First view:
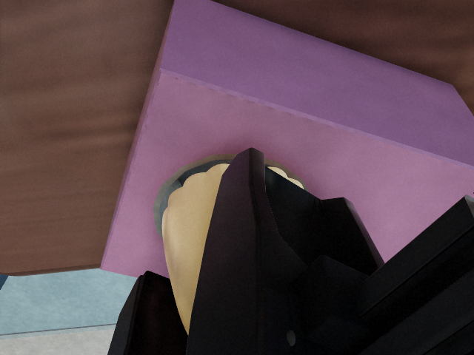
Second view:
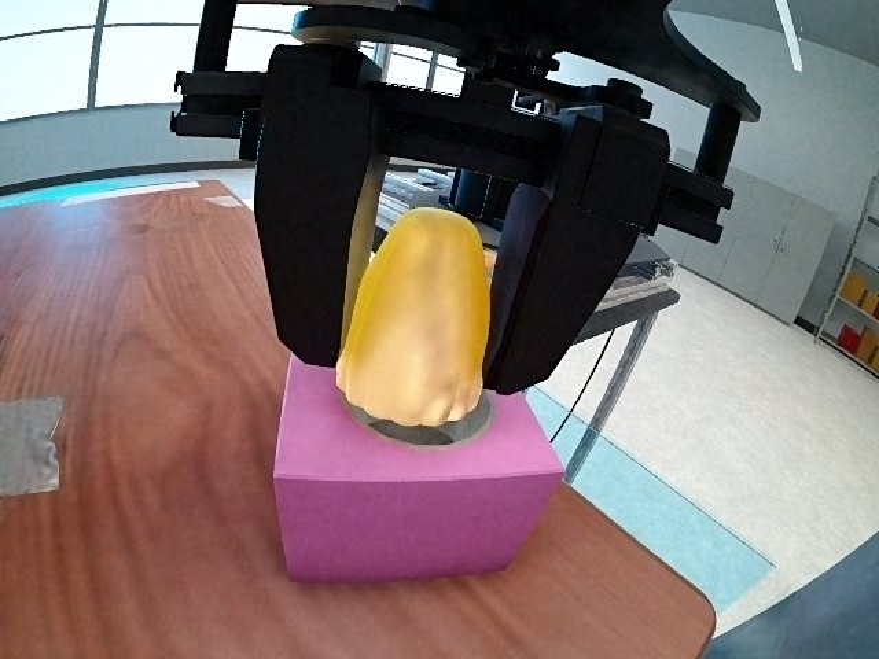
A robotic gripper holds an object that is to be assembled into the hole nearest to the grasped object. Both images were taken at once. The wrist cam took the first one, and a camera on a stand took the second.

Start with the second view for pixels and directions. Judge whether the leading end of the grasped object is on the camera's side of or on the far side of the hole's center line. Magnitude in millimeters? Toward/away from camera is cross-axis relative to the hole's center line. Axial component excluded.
camera's side, 1.1 mm
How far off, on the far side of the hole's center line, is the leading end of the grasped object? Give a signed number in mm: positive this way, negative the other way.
-1.1
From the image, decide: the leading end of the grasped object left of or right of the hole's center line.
left
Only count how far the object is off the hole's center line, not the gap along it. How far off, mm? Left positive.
2.7 mm
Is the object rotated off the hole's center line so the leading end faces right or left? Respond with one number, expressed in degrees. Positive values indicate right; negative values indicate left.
0
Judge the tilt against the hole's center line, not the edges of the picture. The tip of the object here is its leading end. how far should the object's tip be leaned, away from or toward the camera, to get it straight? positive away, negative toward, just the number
+5°
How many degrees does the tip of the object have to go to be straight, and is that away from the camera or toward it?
5°, away from the camera
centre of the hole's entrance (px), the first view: [234, 219]
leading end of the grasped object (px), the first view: [237, 217]
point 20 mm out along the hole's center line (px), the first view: [234, 291]
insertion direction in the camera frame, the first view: [-0.01, -0.62, 0.79]
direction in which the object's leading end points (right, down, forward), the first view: [-0.08, -0.65, 0.75]
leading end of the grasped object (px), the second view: [408, 384]
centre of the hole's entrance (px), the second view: [420, 392]
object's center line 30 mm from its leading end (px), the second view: [436, 247]
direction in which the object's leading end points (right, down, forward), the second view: [-0.20, 0.90, 0.39]
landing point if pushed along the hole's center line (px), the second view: [407, 393]
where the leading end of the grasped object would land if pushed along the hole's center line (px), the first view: [237, 209]
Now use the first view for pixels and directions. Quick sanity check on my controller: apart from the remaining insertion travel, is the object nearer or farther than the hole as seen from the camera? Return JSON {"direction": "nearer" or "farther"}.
{"direction": "nearer"}
